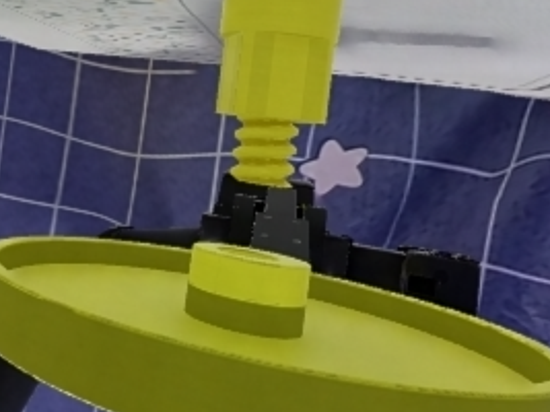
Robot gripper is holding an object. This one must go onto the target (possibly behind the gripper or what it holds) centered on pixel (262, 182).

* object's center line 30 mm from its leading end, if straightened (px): (240, 336)
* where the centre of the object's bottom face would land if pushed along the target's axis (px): (259, 182)
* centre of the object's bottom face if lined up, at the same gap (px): (254, 253)
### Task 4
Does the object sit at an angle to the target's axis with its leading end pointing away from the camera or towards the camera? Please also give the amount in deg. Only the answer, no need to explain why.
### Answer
away, 3°
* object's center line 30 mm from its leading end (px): (239, 337)
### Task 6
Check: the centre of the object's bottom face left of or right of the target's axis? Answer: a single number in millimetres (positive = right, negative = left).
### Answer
-1.3
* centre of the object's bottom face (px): (250, 253)
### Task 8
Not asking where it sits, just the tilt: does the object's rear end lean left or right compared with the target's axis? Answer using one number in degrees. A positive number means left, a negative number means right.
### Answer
+1
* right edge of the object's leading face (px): (310, 265)
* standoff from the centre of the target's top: 25.9 mm
